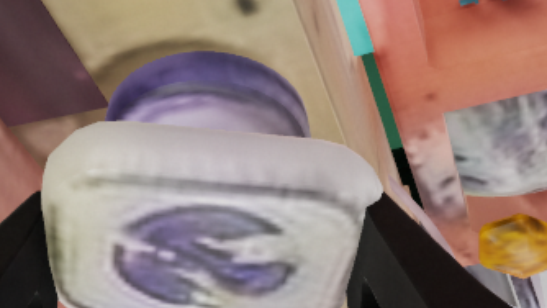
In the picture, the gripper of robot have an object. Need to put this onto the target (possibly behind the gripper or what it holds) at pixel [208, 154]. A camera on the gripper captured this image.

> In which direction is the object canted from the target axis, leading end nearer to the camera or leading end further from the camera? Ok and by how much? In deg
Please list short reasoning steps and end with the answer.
If it were straight, the object would be seen about 54° from end-on
It's seen about 53° from end-on
Its tail end leans 54 - 53 = 1° nearer to the camera, so its leading end points further from the camera
Answer: 1° further

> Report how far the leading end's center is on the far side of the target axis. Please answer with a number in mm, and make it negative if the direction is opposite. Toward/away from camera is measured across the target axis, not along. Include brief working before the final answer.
Leading end at [206, 205], target at [208, 154]
Gap along the axis ≈ 13.1 mm
Pushed straight on, it lands at [207, 140]
Its miss has a component of 14.0 px nearer to the camera
Scale that way ≈ 3.85 px/mm
Offset = 14.0 / 3.85 = 3.6 mm
Answer: -3.6

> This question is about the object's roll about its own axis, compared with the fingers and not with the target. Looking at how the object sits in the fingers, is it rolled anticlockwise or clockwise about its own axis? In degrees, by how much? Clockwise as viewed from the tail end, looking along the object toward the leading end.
7° clockwise

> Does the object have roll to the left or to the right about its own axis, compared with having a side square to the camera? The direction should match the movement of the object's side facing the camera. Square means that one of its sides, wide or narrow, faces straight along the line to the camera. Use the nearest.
Right

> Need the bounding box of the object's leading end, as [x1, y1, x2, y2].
[60, 106, 381, 282]

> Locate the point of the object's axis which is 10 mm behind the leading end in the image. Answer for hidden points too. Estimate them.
[205, 262]

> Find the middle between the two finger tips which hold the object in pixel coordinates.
[201, 215]

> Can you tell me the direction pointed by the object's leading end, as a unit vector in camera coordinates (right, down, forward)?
[0.01, -0.67, 0.74]

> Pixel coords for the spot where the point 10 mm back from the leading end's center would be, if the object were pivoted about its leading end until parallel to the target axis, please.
[206, 263]

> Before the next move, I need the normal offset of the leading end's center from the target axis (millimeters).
3.6
